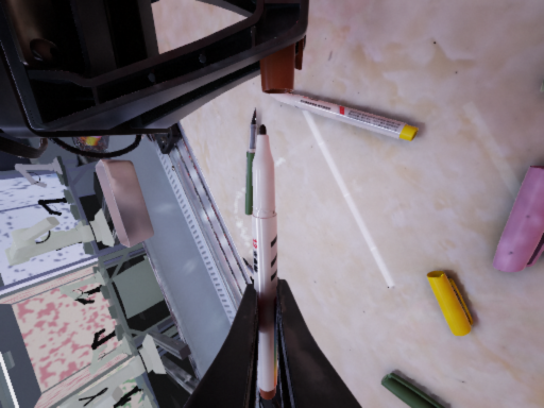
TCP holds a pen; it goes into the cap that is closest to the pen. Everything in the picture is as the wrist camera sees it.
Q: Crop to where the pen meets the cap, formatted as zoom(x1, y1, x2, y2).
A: zoom(170, 70, 340, 240)
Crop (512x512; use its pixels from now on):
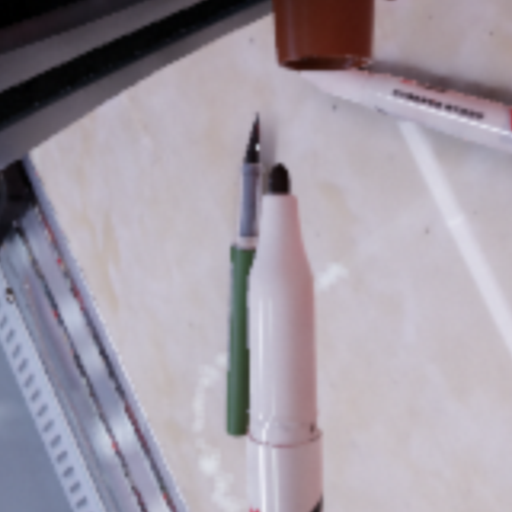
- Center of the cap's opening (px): [324, 64]
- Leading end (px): [279, 163]
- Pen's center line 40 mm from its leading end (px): [285, 483]
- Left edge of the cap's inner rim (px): [282, 65]
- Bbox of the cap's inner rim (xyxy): [283, 56, 366, 70]
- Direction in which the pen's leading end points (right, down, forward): [-0.01, -0.95, -0.30]
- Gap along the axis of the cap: 1.0 cm
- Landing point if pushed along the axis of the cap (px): [275, 62]
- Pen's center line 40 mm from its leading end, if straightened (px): [290, 479]

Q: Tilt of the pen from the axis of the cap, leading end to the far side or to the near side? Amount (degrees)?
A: Far side, 2°
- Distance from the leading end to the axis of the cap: 0.6 cm
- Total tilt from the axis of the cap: 2°
